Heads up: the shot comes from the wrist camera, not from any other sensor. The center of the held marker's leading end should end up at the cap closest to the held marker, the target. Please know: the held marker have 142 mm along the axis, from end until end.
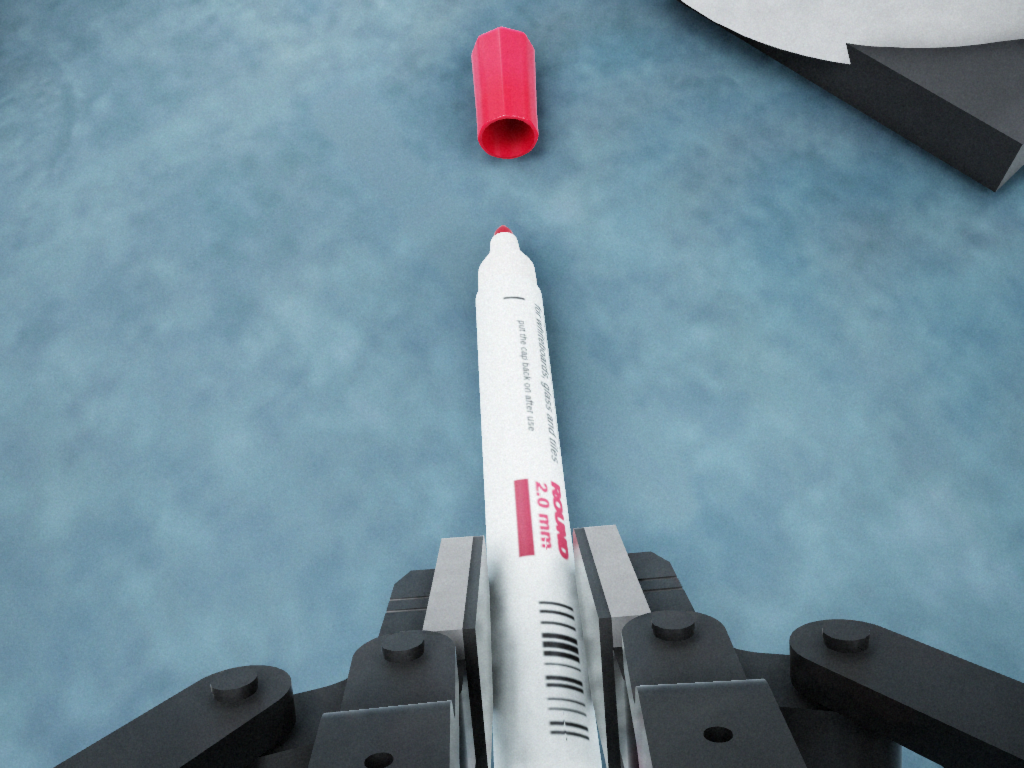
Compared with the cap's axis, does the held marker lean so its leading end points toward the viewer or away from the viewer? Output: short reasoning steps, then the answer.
Leading end at (502, 227)
50 mm back along its center line: (515, 376)
If it were straight, that would be at (512, 412)
The difference has a component of 29.1 px toward the viewer
At about 2.42 px/mm, that's 29.1 / 2.42 = 12.0 mm
Its rear end leans asin(12.0 / 50) = 14° that way, so its leading end points away from the viewer
=> away

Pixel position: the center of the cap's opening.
(508, 138)

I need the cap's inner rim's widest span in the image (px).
53

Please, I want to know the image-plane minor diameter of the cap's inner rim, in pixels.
38

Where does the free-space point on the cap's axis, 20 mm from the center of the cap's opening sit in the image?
(511, 198)

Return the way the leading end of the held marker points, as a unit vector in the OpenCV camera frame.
[-0.06, -0.71, 0.70]

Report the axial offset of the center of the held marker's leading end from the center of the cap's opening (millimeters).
28.8

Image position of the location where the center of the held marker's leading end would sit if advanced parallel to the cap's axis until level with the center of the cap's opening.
(498, 138)

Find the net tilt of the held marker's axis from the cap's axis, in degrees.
14
